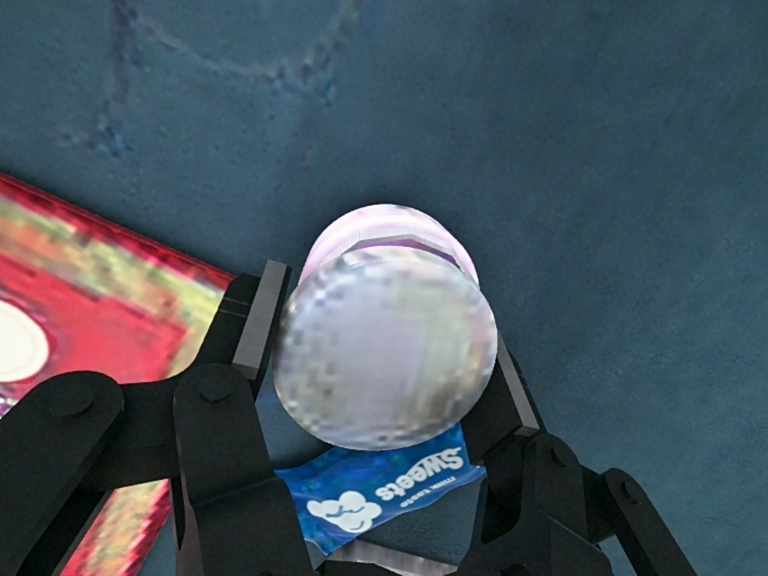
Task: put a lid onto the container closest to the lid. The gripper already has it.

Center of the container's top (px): (394, 320)
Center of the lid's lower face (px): (384, 347)
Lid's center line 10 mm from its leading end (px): (389, 368)
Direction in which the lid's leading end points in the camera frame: [-0.15, -0.40, 0.90]
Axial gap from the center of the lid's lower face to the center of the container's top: 9.4 mm
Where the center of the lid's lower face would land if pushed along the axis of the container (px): (381, 329)

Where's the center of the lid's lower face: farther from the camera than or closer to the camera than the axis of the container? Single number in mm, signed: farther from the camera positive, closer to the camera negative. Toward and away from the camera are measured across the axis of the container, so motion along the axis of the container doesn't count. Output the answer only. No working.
2.4

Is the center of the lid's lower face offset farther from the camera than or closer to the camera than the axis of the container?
Farther

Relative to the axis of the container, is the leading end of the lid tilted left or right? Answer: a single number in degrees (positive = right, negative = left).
-4

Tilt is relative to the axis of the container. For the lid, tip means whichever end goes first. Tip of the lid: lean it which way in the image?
Right
